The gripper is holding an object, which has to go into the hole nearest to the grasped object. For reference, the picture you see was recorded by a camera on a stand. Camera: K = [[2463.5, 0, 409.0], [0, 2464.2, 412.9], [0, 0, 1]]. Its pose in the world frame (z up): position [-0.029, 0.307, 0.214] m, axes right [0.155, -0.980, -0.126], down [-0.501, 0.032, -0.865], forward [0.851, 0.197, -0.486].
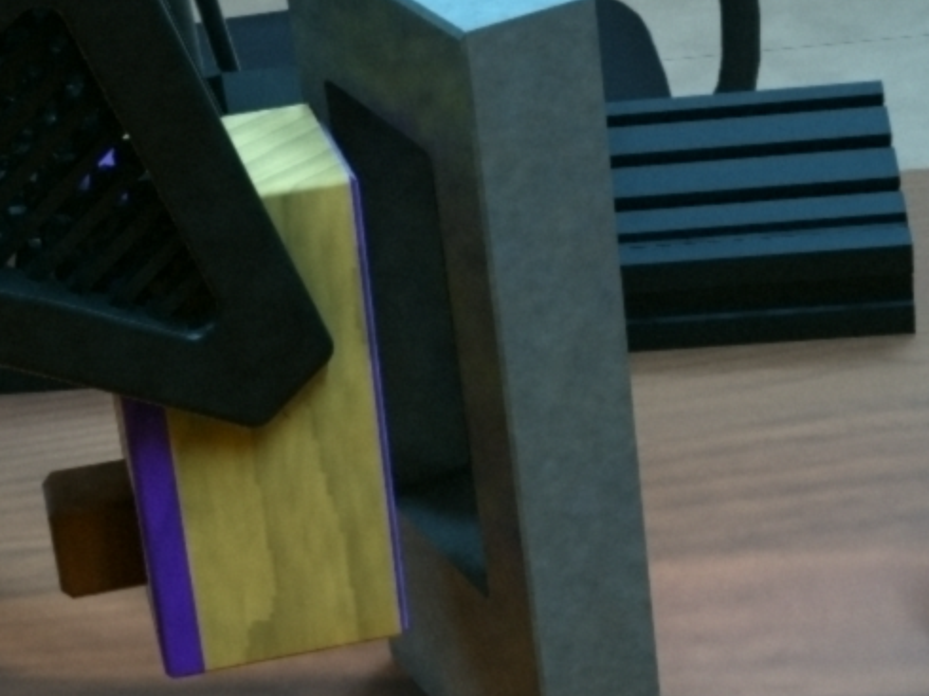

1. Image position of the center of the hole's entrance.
(407, 341)
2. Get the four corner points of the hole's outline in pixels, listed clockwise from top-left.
(322, 75), (430, 153), (490, 603), (387, 497)
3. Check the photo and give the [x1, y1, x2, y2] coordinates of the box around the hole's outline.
[322, 75, 490, 603]
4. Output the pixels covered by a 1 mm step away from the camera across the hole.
2.5
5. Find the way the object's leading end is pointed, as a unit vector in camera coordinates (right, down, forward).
[0.97, -0.17, 0.14]
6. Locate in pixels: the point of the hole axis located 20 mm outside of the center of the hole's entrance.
(267, 387)
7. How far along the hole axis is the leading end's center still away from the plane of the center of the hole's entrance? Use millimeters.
7.5 mm
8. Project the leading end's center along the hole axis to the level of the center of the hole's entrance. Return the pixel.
(413, 351)
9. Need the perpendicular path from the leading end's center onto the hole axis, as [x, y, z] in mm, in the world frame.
[1.5, 1.0, 0.7]
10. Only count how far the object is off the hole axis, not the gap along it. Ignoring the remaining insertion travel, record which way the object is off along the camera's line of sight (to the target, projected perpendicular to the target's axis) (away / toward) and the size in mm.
Toward, 1.2 mm
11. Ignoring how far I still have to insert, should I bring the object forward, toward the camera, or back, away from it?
I should bring it back.
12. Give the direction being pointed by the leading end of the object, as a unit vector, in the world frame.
[0.36, -0.93, -0.04]
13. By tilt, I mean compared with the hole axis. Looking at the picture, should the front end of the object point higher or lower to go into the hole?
higher
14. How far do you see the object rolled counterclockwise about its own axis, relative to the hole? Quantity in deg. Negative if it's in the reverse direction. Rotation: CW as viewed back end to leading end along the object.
3.4
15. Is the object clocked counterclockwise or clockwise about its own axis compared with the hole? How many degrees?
counterclockwise, 3.4°
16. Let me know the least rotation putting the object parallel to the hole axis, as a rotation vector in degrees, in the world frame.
[-2, -1, 13]
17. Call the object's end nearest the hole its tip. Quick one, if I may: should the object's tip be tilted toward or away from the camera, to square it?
Away
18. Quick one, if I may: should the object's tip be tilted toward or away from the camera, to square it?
Away
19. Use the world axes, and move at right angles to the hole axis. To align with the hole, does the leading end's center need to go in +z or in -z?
+z
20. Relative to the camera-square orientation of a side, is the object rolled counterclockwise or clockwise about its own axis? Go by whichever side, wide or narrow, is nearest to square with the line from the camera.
clockwise
